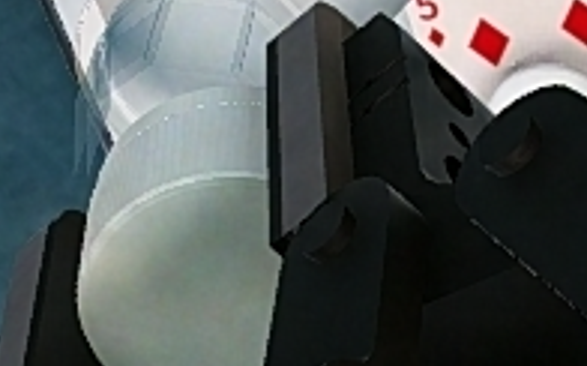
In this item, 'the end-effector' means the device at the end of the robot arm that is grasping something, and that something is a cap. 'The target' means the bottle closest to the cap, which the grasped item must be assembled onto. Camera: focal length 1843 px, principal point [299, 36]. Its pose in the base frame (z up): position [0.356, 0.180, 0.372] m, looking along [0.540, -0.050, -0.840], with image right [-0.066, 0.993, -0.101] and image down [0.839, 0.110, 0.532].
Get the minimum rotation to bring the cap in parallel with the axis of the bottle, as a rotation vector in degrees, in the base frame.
[6, 2, 0]
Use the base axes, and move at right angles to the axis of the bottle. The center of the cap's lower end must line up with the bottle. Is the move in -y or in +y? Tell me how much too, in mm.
6.6 mm -y
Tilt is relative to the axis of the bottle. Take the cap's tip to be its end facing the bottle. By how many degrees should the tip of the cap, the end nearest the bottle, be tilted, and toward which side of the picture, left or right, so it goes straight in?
5.7° to the right
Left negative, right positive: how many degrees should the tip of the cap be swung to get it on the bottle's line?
5.7°
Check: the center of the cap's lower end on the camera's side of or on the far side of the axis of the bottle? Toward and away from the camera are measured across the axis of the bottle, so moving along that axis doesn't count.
far side
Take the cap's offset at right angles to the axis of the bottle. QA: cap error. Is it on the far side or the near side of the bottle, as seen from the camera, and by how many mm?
Far side, 1.7 mm
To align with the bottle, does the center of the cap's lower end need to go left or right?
left
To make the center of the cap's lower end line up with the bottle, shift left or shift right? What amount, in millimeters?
6.9 mm left
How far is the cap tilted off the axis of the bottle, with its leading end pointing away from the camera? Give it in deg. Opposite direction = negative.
3.1
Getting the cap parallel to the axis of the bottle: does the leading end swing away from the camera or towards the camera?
towards
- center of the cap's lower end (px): [241, 207]
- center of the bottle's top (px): [186, 155]
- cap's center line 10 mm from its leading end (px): [239, 266]
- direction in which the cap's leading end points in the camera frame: [-0.01, -0.51, 0.86]
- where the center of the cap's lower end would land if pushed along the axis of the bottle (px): [246, 182]
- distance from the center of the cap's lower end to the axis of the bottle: 7.1 mm
